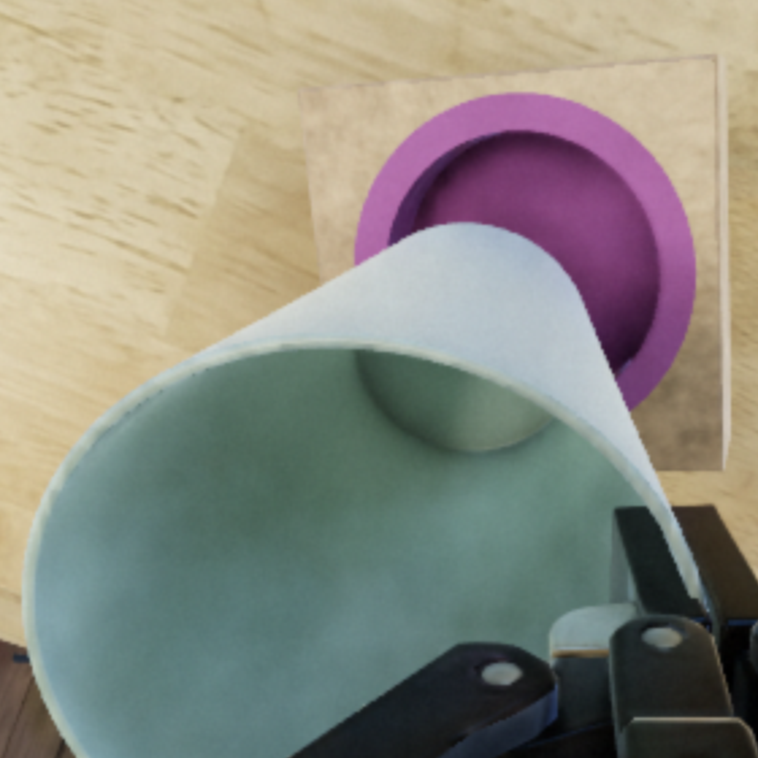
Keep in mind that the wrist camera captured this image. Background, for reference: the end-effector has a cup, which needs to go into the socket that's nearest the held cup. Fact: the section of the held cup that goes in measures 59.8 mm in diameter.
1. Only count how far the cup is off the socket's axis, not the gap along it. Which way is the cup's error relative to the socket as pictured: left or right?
Left
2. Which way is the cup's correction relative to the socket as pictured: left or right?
Right
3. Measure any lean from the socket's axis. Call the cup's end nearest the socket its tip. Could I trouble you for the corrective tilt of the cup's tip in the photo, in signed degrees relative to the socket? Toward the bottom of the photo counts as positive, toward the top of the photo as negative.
+7°
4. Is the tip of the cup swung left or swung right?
It's swung left.
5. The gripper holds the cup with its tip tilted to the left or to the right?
The tip is tilted to the left.
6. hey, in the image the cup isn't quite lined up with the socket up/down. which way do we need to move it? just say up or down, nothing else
up
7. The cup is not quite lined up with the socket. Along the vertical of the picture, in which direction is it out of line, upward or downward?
Downward
